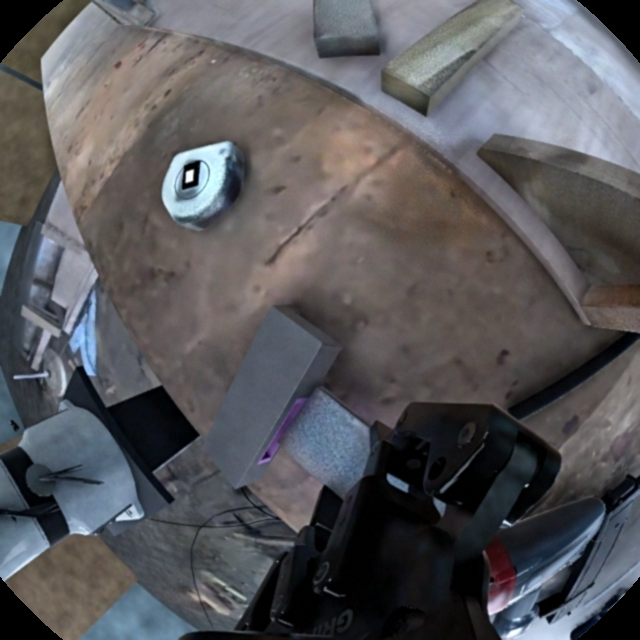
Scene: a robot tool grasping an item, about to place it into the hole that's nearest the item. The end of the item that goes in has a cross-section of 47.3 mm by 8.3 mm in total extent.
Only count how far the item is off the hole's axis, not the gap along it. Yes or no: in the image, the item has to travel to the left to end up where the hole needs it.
Yes

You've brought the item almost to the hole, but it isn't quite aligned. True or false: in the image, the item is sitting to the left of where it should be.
False

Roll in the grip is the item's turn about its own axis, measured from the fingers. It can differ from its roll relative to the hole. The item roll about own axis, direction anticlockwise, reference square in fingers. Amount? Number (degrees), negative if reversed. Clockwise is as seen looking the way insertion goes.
0
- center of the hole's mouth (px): (281, 433)
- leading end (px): (298, 414)
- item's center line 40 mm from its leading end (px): (346, 456)
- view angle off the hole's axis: 68°
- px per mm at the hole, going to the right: 1.6
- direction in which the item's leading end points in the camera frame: [-0.72, -0.49, 0.49]
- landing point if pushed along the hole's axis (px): (298, 414)
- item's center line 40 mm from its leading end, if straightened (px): (345, 456)
